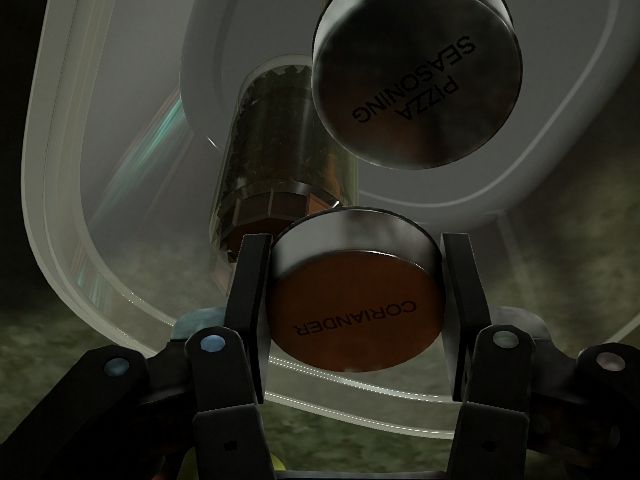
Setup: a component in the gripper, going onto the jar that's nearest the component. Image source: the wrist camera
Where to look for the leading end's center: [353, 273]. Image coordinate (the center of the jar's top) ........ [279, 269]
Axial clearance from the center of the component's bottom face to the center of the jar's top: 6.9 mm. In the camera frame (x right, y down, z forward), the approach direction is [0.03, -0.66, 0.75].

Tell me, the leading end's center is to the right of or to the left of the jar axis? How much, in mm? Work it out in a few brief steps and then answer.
Leading end at [353, 273], jar at [279, 269]
Gap along the axis ≈ 6.9 mm
Pushed straight on, it lands at [353, 254]
Its miss has a component of 72.7 px to the right
Scale that way ≈ 3.87 px/mm
Offset = 72.7 / 3.87 = 18.8 mm
Final answer: Right, 18.8 mm
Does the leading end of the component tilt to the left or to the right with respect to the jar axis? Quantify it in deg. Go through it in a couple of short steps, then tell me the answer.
Leading end at [353, 273]
10 mm back along its center line: [353, 303]
If it were straight, that would be at [353, 302]
The difference has a component of 0.5 px to the right
At about 4.2 px/mm, that's 0.5 / 4.2 = 0.1 mm
Its tail end leans asin(0.1 / 10) = 1° that way, so its leading end points to the left
Final answer: Left, 1°
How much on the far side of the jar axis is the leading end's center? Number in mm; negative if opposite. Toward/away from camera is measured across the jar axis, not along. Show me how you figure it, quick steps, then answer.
Leading end at [353, 273], jar at [279, 269]
Gap along the axis ≈ 6.9 mm
Pushed straight on, it lands at [353, 254]
Its miss has a component of 18.8 px nearer to the camera
Scale that way ≈ 2.83 px/mm
Offset = 18.8 / 2.83 = 6.6 mm
Final answer: -6.6
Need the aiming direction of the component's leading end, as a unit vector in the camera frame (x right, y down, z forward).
[0.02, -0.67, 0.74]
